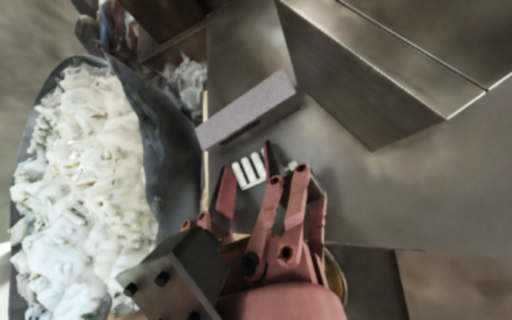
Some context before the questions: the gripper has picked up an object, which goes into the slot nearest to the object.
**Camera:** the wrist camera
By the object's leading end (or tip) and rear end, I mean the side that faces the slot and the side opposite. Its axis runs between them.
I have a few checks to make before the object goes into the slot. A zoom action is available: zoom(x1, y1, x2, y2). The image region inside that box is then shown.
zoom(200, 80, 320, 200)
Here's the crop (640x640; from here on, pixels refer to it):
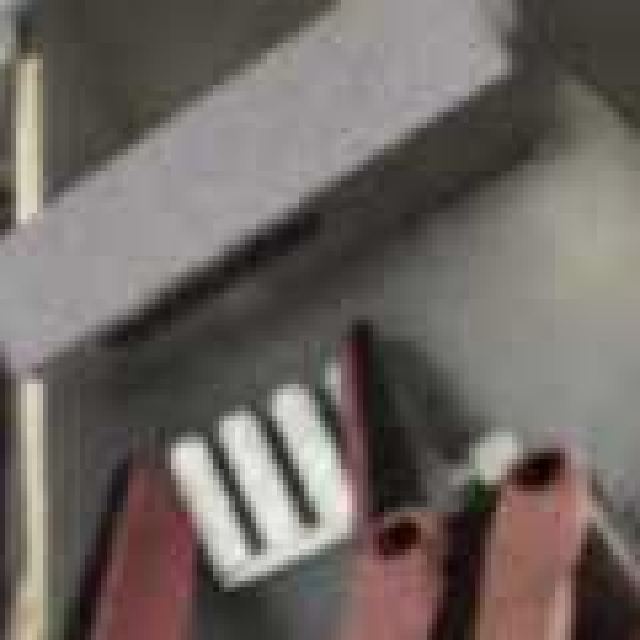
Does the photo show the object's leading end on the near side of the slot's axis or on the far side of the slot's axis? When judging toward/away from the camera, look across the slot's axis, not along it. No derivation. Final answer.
far side
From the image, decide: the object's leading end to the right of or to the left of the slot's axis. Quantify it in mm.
0 mm
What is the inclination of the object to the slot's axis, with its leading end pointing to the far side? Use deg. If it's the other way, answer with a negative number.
-4
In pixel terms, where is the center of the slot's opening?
[209, 286]
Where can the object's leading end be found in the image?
[259, 405]
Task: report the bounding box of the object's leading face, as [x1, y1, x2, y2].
[162, 353, 362, 452]
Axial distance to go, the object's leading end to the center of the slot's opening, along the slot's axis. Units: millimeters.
20 mm
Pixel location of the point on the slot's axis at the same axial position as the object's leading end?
[248, 380]
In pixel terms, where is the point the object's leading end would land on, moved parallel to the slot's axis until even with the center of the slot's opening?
[224, 321]
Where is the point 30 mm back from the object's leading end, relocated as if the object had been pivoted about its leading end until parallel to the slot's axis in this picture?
[316, 539]
